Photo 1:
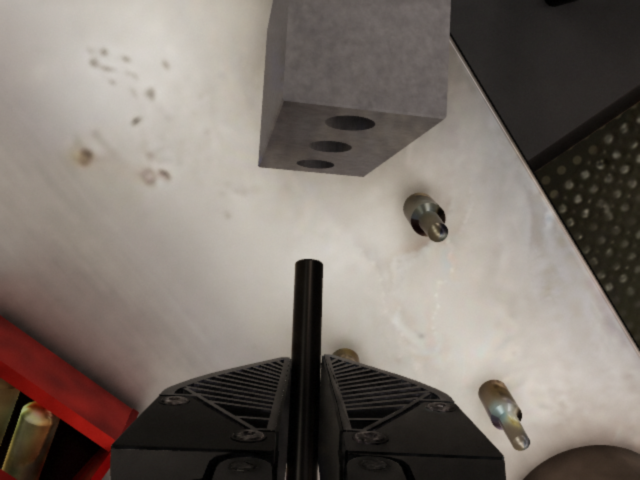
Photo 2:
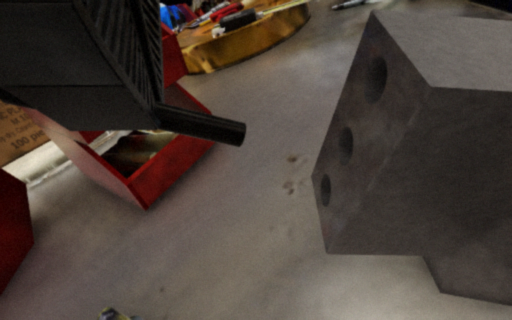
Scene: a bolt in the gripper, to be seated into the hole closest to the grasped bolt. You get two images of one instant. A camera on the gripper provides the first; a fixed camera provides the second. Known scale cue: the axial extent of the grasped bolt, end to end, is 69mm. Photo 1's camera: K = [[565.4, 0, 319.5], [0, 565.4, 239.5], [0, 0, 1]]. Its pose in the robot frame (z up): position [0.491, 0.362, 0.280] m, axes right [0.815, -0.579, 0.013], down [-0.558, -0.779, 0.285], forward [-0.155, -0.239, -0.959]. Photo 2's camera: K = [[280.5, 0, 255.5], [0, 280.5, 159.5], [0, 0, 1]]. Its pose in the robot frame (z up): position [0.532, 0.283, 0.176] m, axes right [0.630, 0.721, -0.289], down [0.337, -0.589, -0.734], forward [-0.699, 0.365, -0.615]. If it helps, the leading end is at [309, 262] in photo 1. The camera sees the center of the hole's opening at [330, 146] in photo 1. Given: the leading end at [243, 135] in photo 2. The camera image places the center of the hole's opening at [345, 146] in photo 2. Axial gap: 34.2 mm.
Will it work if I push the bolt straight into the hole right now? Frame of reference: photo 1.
No. Swing the bolt's back end 13° to the far side, pivoting on its leading end. Shift the bolt 4 mm right. Then push it straight in.

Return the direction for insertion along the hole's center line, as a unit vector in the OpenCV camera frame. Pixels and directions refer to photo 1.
[0.06, -0.99, 0.09]

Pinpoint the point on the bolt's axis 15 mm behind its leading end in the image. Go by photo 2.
[199, 125]

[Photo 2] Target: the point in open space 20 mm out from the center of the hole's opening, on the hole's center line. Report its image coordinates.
[286, 143]

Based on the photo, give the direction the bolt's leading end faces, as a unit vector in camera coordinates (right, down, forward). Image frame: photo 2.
[0.95, 0.20, 0.23]

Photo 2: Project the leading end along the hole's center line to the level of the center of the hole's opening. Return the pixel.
[341, 140]

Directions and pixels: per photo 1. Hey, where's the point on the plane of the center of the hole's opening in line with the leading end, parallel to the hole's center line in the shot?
[315, 146]
